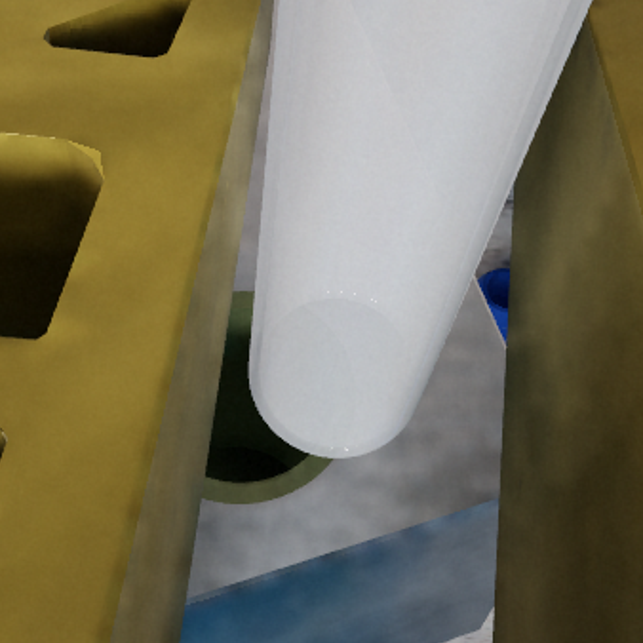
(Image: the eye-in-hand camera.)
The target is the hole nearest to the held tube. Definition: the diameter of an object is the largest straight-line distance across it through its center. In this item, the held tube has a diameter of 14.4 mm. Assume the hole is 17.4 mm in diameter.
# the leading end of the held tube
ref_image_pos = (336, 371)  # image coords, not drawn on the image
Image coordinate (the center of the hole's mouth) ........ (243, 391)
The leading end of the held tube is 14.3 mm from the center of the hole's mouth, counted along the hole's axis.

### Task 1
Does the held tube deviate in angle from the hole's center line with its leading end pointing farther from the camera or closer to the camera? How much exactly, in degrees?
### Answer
6.0° farther

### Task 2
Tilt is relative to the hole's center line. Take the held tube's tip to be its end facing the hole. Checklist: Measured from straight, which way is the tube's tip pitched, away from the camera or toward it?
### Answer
The tip is pitched 6.0° away from the camera.

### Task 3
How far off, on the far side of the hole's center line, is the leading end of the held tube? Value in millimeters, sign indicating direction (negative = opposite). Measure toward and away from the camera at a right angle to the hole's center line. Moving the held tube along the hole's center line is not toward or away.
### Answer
-4.2

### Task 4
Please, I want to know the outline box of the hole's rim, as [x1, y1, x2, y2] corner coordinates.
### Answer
[148, 308, 335, 482]

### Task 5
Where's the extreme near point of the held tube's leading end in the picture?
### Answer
(327, 459)

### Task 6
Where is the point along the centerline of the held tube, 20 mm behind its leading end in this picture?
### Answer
(362, 266)

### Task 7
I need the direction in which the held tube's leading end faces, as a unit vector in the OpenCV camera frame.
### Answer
[-0.12, 0.57, 0.81]

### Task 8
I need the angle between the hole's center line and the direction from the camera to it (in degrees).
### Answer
25.7

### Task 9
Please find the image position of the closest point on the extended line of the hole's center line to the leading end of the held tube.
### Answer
(248, 315)

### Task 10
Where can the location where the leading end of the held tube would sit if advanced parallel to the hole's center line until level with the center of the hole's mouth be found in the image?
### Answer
(322, 443)
